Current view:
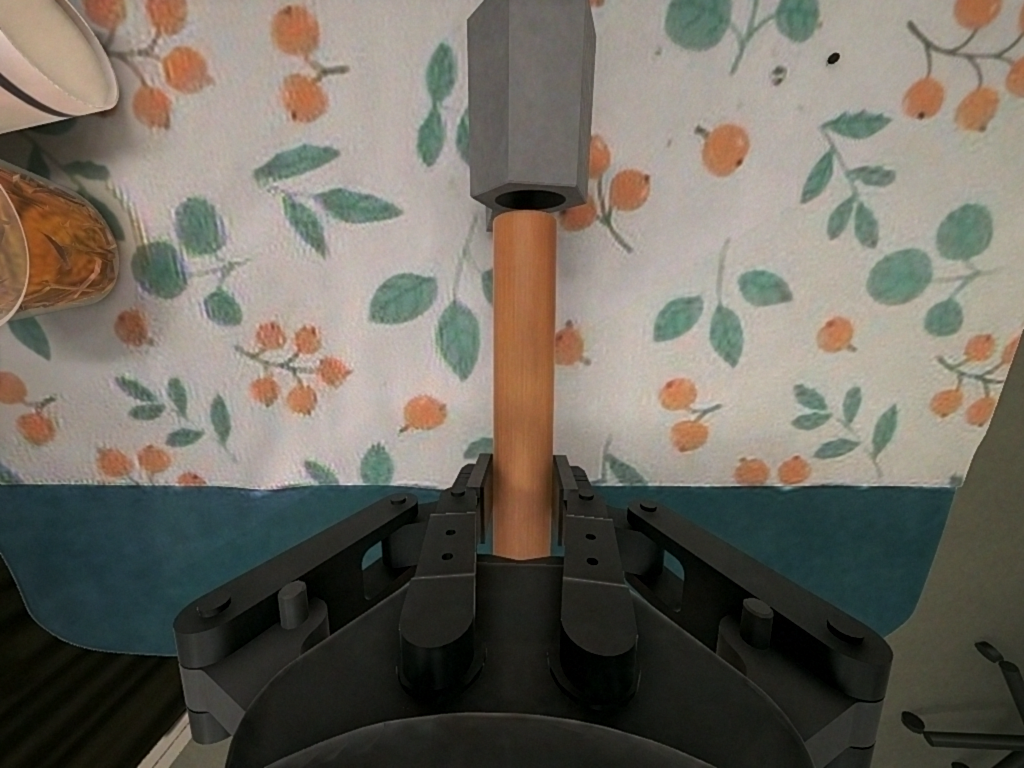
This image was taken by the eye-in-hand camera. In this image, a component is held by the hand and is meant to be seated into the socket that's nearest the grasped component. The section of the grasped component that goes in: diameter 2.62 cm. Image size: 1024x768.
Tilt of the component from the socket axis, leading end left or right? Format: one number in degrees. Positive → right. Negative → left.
0
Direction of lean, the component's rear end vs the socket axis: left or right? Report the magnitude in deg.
0°
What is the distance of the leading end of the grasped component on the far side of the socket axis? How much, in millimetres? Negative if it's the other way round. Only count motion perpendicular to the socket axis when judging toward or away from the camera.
+1
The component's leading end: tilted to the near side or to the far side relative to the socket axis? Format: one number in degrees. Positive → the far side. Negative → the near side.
+5
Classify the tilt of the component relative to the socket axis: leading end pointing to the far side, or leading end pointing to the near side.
far side
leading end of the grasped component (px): (525,220)
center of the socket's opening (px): (530,200)
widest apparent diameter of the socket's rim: 72 px
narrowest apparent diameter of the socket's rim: 20 px
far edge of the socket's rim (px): (529,210)
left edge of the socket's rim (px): (493,200)
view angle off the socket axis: 76°
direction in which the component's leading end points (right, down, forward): [0.01, -0.99, -0.16]
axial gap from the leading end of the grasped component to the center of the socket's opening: 7 mm
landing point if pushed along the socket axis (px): (525,201)
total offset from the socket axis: 2 mm
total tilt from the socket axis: 5°
